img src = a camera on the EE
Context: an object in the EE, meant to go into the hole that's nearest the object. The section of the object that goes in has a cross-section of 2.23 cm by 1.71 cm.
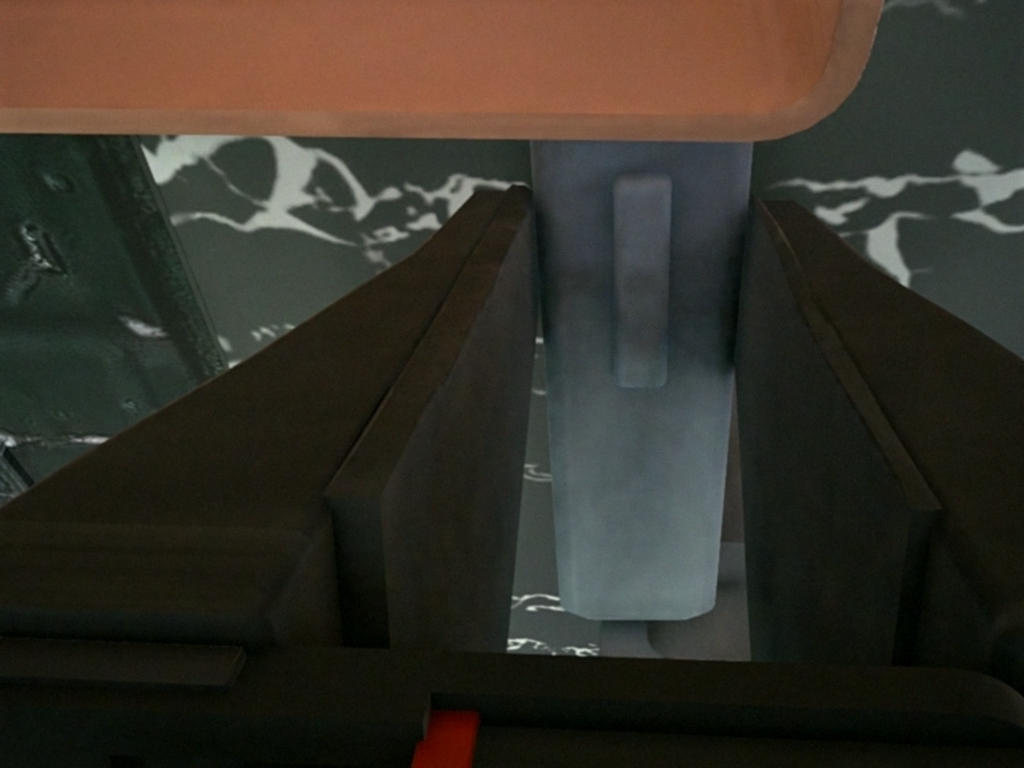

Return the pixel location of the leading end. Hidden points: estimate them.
(635, 586)

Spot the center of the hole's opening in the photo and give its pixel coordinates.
(727, 599)

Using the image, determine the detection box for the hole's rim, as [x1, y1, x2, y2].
[646, 539, 816, 663]

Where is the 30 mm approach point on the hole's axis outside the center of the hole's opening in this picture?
(749, 499)

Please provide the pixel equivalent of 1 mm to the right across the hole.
6.9

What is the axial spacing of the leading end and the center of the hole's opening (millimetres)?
3

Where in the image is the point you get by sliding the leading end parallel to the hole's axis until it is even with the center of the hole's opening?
(634, 595)

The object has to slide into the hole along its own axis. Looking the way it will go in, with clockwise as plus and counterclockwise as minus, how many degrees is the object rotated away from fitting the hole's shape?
-3°

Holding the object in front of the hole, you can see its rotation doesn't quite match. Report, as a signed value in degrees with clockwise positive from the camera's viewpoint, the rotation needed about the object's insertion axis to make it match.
+3 degrees

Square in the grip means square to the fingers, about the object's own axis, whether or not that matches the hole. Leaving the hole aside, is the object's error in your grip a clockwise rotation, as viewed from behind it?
No

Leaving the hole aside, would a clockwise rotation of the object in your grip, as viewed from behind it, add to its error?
No

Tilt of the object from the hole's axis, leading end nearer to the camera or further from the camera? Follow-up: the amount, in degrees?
21° nearer

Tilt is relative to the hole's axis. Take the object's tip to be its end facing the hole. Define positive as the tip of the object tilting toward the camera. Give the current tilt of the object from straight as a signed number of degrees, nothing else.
21

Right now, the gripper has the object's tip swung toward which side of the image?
Right

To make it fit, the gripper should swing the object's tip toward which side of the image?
Left

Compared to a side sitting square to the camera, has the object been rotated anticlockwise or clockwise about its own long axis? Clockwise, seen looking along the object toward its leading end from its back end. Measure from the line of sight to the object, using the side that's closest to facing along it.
anticlockwise
